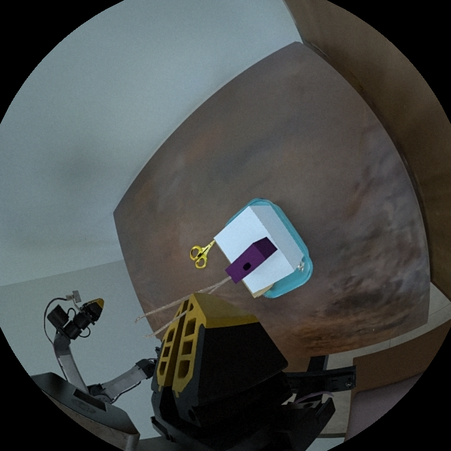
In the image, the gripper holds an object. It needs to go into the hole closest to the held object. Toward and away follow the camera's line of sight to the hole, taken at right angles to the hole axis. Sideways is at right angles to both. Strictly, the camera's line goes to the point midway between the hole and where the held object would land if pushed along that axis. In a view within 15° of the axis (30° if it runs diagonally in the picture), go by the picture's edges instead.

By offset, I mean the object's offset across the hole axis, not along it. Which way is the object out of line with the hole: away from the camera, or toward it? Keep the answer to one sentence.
It is out of line away from the camera.

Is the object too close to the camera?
No.

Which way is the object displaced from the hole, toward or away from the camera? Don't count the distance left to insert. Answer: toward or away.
away
